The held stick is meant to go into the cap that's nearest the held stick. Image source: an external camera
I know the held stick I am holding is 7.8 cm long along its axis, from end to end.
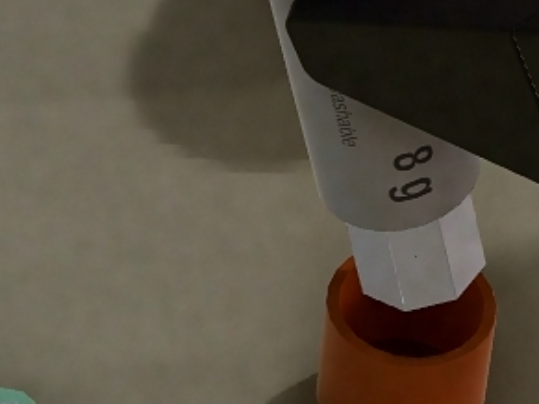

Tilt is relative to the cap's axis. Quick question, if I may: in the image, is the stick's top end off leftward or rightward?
It is off 14° leftward.

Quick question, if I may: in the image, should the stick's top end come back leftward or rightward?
It should come back 14° rightward.

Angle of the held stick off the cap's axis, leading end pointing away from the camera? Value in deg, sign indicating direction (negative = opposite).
2

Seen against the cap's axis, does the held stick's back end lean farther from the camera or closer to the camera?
closer

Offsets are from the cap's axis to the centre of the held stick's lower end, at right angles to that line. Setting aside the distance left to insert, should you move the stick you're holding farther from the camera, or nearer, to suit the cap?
Nearer

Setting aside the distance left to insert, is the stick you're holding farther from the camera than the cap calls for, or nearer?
Farther

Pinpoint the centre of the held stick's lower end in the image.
x=420, y=259

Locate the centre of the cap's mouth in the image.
x=411, y=303

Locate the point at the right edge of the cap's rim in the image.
x=484, y=312

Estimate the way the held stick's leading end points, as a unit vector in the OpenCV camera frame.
[0.16, 0.70, 0.69]

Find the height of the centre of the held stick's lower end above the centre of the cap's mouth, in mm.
6.4 mm

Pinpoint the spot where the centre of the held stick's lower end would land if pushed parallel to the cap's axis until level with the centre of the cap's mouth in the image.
x=415, y=294

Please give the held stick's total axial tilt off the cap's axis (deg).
14°
